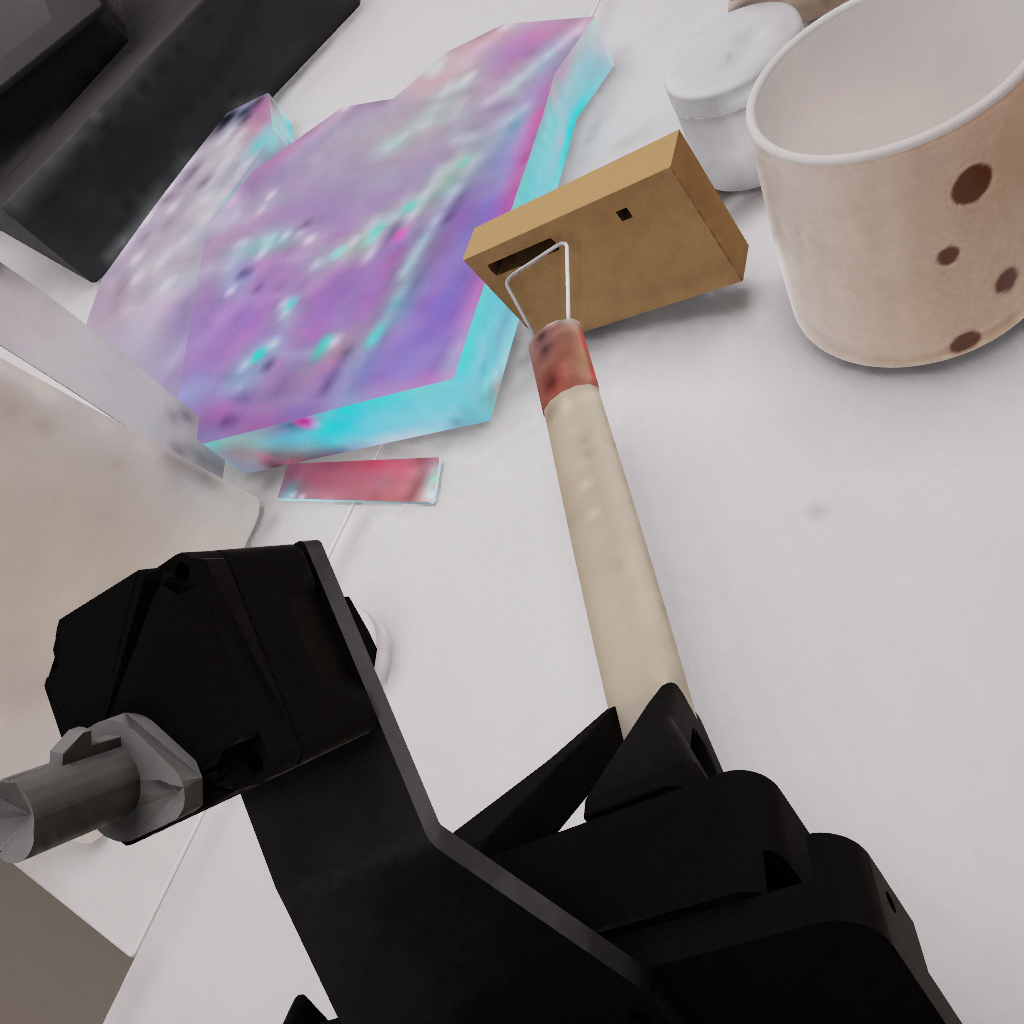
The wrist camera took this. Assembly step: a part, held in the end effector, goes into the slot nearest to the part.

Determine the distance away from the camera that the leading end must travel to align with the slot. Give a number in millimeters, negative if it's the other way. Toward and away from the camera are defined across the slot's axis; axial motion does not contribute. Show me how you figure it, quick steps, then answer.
Leading end at x=534, y=258, slot at x=522, y=257
Gap along the axis ≈ 6.2 mm
Pushed straight in, it lands at x=537, y=248
Its miss has a component of 13.9 px closer to the camera
Scale that way ≈ 1.67 px/mm
Offset = 13.9 / 1.67 = 8.3 mm
Final answer: 8.3
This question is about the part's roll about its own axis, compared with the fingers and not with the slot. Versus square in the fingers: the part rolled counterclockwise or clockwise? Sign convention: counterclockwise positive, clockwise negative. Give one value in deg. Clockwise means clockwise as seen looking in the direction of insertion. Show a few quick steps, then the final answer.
Across its leading end, its midline runs from x=507, y=276 to x=561, y=240
Square in the fingers, that would run from x=508, y=277 to x=561, y=239
So it's rolled about 2° clockwise
Final answer: -2
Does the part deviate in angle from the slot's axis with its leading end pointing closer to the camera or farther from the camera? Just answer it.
Farther
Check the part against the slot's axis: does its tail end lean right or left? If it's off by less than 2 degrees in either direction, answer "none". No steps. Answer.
Right
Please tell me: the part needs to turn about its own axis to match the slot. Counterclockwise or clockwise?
Counterclockwise
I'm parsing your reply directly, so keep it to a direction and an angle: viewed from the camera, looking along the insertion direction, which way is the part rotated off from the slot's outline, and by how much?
clockwise 4°
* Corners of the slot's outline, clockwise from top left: x=486, y=265, x=551, y=237, x=561, y=249, x=496, y=276
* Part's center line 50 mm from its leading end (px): x=553, y=333
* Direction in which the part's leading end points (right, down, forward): [-0.13, -0.77, 0.62]
